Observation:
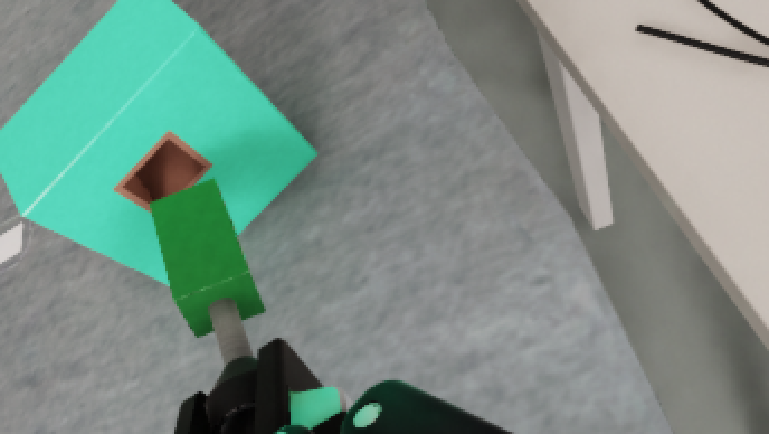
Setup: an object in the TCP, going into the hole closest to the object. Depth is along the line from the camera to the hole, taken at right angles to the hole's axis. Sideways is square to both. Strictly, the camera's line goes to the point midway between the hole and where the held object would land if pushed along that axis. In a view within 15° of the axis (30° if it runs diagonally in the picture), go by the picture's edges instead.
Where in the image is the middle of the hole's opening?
(165, 176)

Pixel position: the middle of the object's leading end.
(191, 211)

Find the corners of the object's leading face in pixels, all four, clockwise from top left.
(148, 202), (214, 177), (231, 219), (171, 243)

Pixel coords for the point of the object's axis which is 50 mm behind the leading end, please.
(233, 343)

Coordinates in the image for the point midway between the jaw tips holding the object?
(255, 396)

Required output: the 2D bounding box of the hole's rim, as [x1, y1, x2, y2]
[121, 138, 205, 211]

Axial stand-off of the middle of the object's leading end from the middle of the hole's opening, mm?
21 mm

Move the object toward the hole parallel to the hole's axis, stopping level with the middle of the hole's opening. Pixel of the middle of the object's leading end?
(162, 173)

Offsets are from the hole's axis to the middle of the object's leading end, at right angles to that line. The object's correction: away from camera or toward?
Away from the camera.

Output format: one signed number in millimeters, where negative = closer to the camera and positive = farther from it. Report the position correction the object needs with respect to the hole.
2

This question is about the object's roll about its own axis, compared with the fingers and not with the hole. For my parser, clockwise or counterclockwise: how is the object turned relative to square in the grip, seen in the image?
clockwise

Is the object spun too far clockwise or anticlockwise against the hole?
clockwise

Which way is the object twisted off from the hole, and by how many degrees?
Clockwise, 20°

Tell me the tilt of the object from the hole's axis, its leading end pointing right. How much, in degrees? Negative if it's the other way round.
15

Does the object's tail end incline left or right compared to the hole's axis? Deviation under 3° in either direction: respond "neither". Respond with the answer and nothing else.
Left

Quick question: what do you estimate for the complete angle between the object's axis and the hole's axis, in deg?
15°
